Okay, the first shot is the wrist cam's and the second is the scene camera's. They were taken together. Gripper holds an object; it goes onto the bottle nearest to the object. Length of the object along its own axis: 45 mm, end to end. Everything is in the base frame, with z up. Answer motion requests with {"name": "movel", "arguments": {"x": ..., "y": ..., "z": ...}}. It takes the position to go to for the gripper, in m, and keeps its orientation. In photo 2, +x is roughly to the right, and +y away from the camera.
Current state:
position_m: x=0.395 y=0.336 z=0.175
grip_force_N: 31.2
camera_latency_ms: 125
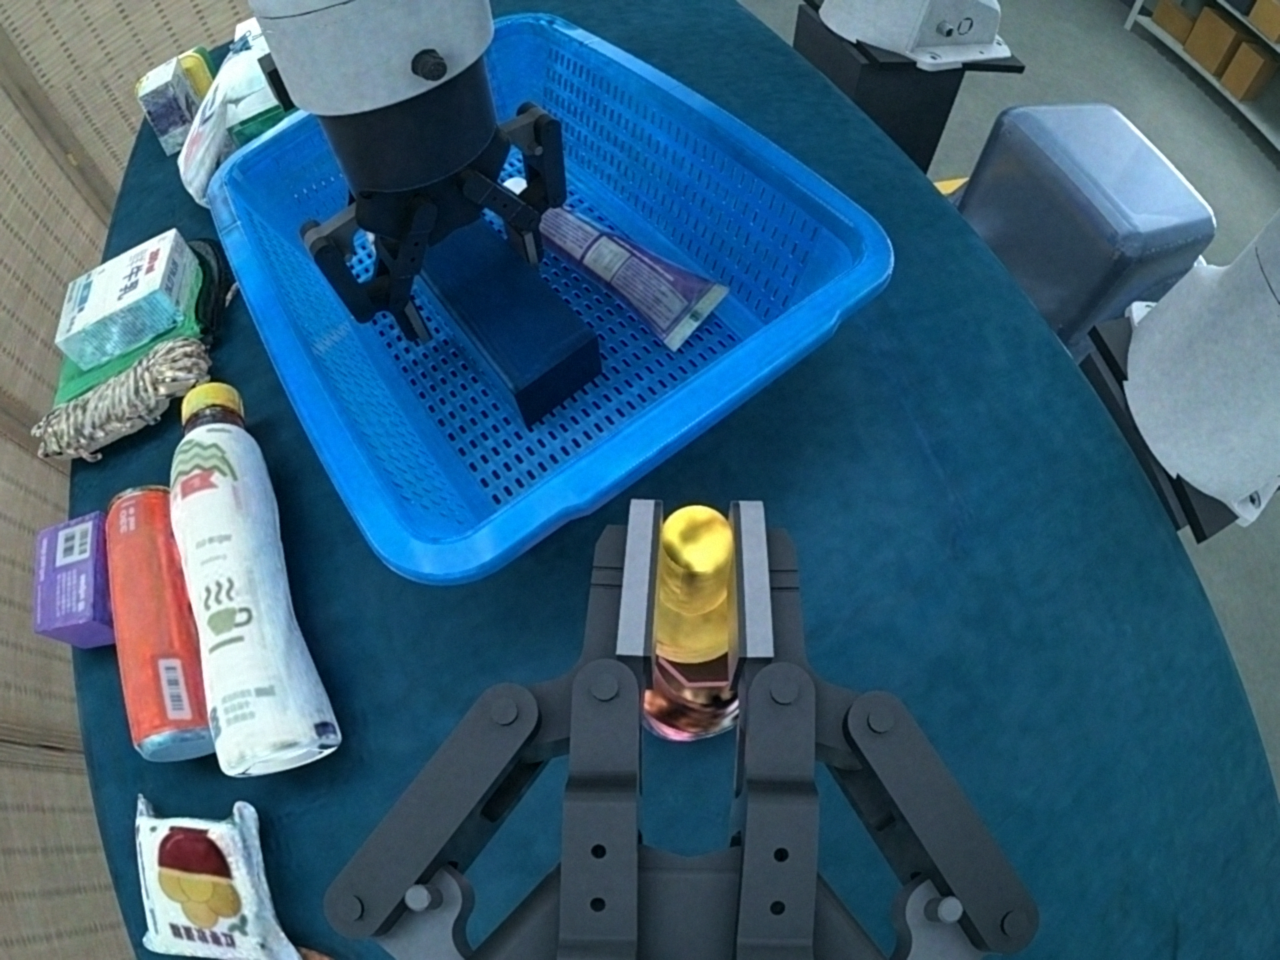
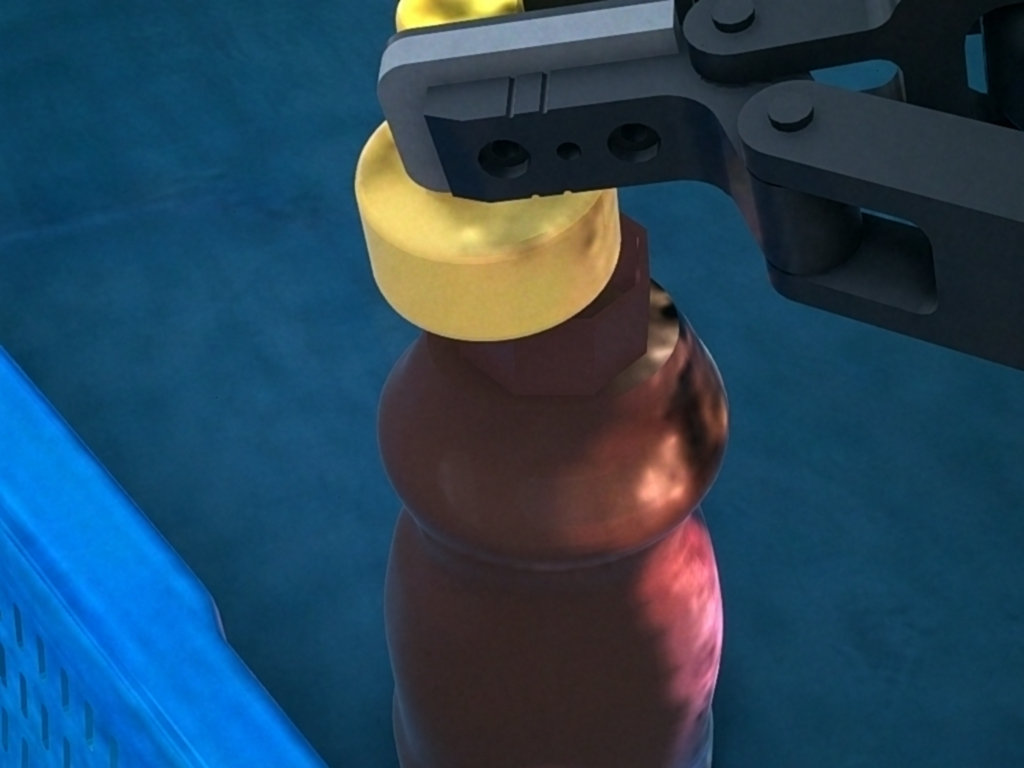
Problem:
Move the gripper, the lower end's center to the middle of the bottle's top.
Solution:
{"name": "movel", "arguments": {"x": 0.403, "y": 0.342, "z": 0.169}}
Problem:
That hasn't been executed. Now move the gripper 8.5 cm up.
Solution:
{"name": "movel", "arguments": {"x": 0.395, "y": 0.336, "z": 0.260}}
